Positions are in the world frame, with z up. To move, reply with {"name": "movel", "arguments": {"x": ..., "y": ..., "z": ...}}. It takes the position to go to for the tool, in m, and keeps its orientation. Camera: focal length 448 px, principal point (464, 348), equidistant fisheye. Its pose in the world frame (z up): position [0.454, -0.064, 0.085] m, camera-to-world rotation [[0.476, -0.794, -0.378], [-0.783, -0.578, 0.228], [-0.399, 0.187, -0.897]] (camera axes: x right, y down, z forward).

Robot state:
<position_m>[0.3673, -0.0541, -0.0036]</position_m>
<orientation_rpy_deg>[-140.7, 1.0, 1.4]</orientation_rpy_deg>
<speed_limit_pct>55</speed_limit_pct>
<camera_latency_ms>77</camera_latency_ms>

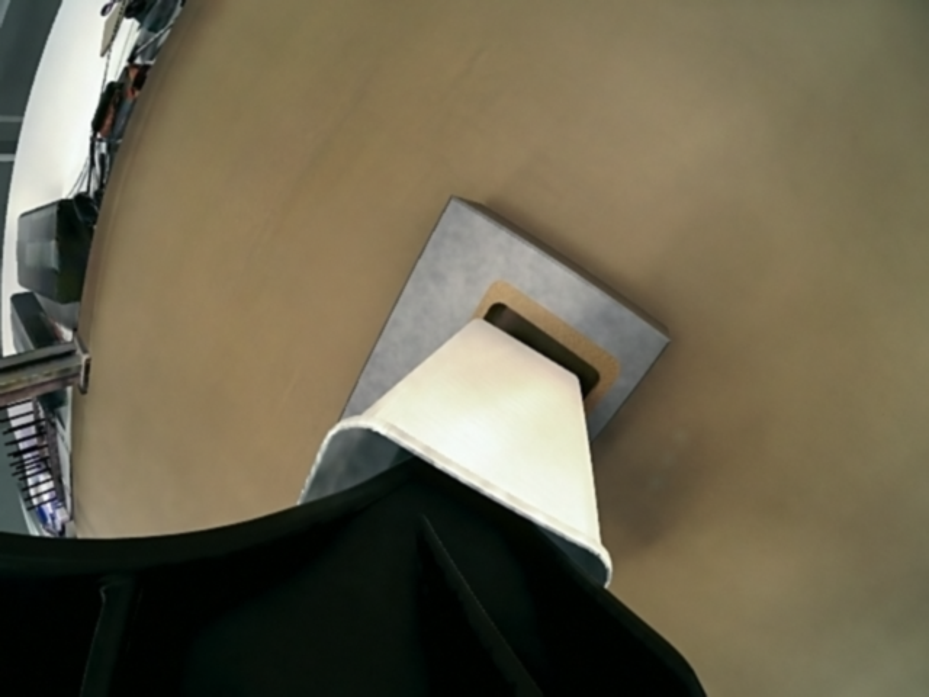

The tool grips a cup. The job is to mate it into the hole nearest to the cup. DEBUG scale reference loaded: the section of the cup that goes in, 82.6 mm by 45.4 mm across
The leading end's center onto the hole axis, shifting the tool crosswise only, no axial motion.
{"name": "movel", "arguments": {"x": 0.3706, "y": -0.0563, "z": -0.0036}}
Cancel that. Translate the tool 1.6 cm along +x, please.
{"name": "movel", "arguments": {"x": 0.3833, "y": -0.0541, "z": -0.0036}}
